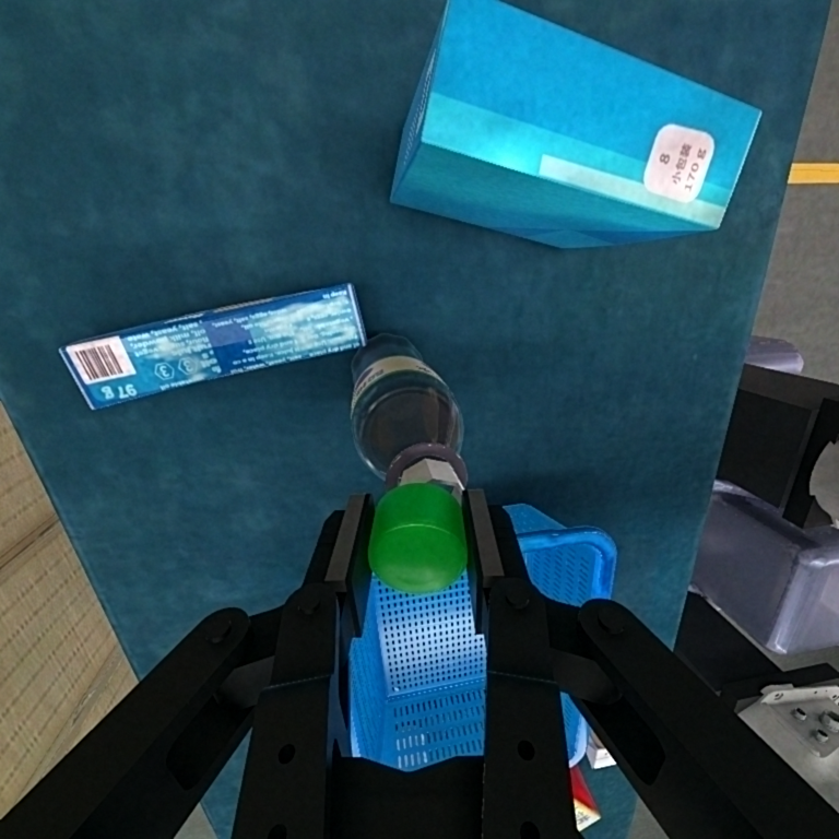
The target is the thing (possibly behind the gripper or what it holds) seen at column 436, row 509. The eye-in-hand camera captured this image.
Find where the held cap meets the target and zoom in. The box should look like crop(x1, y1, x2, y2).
crop(310, 420, 510, 620)
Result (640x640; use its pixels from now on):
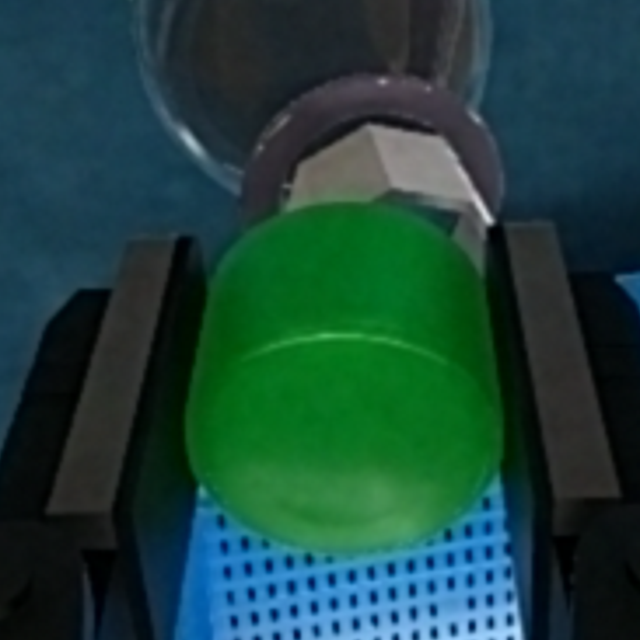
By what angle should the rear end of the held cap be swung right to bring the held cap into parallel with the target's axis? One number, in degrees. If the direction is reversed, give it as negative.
11
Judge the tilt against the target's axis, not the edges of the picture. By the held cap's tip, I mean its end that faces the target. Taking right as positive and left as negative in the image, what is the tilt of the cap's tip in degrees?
11°
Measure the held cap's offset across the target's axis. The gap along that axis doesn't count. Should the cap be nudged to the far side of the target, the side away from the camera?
Yes
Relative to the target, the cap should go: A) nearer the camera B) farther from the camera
B
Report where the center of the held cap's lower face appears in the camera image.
(347, 318)
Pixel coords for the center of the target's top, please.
(404, 285)
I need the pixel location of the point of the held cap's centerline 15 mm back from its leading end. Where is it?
(344, 421)
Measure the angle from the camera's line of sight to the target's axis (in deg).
36°
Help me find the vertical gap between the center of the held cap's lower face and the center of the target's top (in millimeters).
5.6 mm
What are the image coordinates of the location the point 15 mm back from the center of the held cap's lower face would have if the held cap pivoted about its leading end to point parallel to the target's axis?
(372, 409)
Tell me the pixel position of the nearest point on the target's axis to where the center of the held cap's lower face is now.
(414, 313)
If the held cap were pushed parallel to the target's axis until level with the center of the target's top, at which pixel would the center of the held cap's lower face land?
(340, 289)
